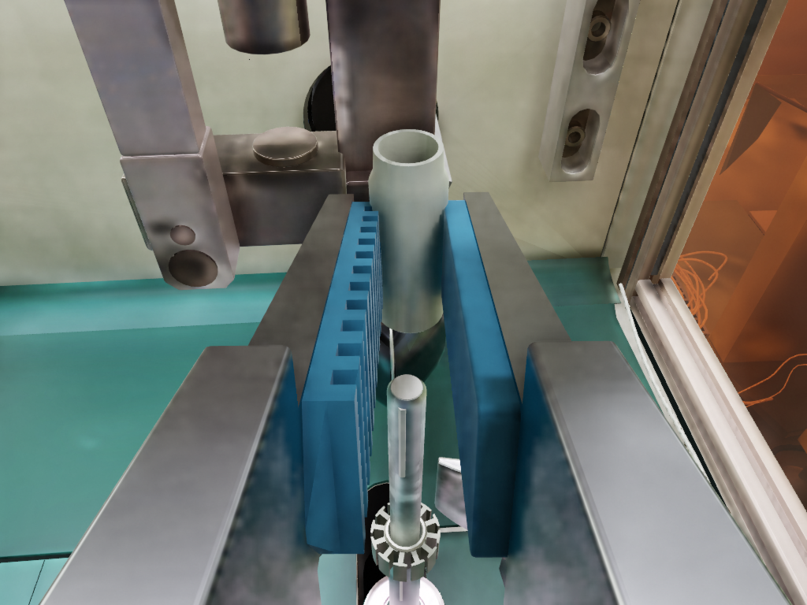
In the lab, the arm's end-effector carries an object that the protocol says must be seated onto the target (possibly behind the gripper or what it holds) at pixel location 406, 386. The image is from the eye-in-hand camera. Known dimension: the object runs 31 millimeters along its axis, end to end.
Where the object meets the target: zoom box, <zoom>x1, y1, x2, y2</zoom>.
<zoom>250, 100, 550, 400</zoom>
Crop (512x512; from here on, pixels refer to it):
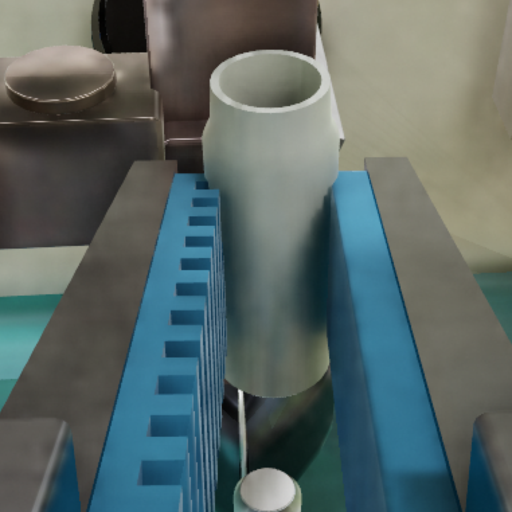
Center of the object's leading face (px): (273, 359)
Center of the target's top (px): (267, 489)
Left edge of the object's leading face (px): (216, 359)
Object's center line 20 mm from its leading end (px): (271, 191)
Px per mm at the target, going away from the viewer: 7.4
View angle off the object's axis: 44.3°
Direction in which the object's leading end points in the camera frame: [0.02, 0.71, 0.71]
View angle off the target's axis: 37.4°
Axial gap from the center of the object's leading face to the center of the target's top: 17.7 mm
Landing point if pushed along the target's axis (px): (271, 472)

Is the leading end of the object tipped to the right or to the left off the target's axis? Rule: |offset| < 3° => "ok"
ok

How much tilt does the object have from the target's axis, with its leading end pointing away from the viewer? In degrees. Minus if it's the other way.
0.3

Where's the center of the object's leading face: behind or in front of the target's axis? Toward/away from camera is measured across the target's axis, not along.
Behind
